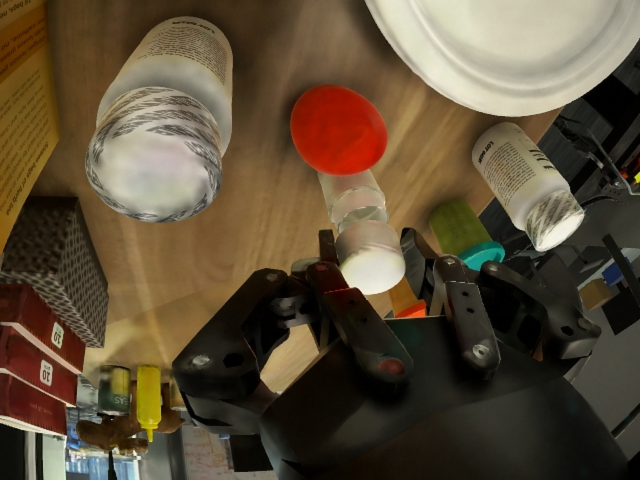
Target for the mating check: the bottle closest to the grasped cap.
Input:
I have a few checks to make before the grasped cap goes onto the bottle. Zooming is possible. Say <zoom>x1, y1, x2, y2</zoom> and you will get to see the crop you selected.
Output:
<zoom>300, 180, 430, 310</zoom>
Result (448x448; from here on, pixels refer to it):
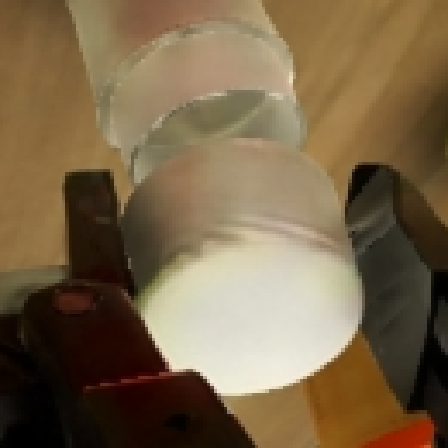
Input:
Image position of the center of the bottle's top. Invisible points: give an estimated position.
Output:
(218, 154)
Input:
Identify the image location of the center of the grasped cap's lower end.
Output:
(229, 224)
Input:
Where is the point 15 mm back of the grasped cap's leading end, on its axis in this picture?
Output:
(246, 299)
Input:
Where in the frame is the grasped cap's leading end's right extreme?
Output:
(337, 192)
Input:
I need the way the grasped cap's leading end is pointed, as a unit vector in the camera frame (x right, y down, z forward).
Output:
[-0.06, -0.68, 0.73]
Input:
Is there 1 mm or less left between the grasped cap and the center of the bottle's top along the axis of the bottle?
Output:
No
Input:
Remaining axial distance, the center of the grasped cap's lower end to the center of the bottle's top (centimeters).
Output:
1.51 cm
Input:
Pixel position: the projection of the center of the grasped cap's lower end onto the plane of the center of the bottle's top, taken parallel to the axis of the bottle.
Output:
(202, 146)
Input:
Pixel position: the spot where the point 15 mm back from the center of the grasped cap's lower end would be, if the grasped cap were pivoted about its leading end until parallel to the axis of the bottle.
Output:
(258, 309)
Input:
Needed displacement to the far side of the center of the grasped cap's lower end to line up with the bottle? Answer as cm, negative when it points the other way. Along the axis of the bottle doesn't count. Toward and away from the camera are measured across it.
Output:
0.34
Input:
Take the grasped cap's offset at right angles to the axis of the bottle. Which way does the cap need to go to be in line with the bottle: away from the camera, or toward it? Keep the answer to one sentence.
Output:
It needs to go away from the camera.
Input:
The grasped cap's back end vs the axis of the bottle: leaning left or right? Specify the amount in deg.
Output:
4.6° left
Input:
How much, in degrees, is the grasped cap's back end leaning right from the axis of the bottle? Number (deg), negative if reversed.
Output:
-4.6
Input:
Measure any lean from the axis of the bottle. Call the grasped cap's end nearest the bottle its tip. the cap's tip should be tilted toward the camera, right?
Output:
yes
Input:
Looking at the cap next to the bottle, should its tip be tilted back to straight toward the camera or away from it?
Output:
Its tip should be tilted back toward the camera.
